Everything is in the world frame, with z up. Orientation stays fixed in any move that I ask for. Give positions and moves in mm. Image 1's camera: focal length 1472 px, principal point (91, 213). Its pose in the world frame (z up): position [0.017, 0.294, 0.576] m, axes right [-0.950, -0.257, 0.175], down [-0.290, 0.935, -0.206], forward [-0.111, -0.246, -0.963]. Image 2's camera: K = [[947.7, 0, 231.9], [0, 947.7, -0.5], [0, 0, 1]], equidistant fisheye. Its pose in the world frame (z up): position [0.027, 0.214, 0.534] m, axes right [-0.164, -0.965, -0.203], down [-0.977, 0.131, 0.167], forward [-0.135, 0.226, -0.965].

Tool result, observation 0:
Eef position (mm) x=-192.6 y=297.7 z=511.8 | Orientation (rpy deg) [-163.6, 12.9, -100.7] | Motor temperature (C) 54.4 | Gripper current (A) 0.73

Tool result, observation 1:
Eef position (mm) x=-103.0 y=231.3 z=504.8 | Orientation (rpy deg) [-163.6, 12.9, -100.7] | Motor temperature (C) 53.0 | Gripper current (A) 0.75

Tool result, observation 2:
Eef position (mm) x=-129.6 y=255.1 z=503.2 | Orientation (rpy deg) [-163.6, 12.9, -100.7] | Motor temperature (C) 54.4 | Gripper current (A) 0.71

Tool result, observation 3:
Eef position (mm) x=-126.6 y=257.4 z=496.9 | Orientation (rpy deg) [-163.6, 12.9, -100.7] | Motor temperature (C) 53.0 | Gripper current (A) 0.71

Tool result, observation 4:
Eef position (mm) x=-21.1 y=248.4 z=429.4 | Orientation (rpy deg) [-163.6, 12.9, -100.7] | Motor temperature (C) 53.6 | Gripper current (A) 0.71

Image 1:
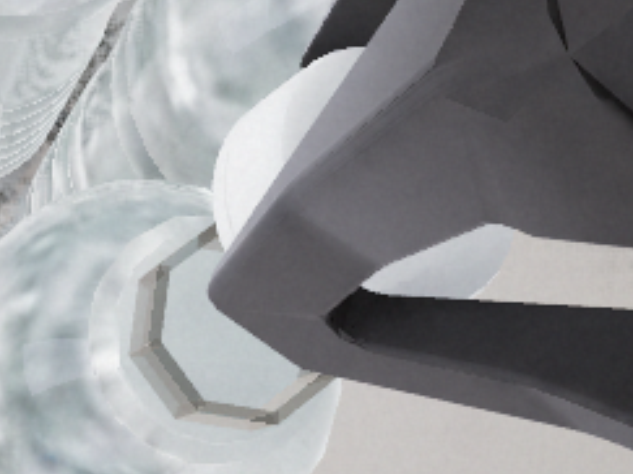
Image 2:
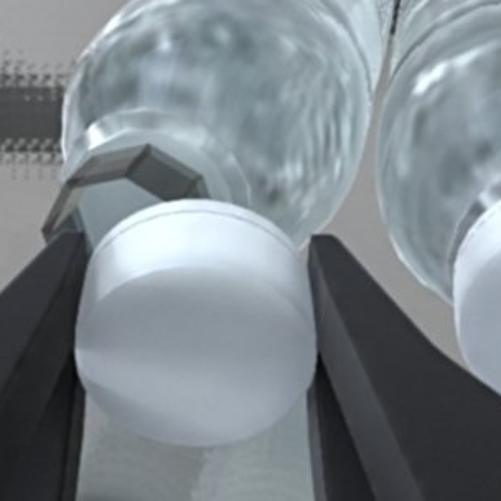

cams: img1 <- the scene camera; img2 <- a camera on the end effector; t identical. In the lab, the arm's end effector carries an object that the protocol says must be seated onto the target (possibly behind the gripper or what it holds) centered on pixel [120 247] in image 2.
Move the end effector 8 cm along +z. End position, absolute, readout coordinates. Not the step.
x=-21.1 y=248.4 z=509.4

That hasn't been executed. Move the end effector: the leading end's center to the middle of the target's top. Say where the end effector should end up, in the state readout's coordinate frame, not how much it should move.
x=-16.9 y=260.1 z=422.6

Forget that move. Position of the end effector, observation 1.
x=-103.0 y=231.3 z=504.8

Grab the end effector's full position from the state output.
x=-21.1 y=248.4 z=429.4
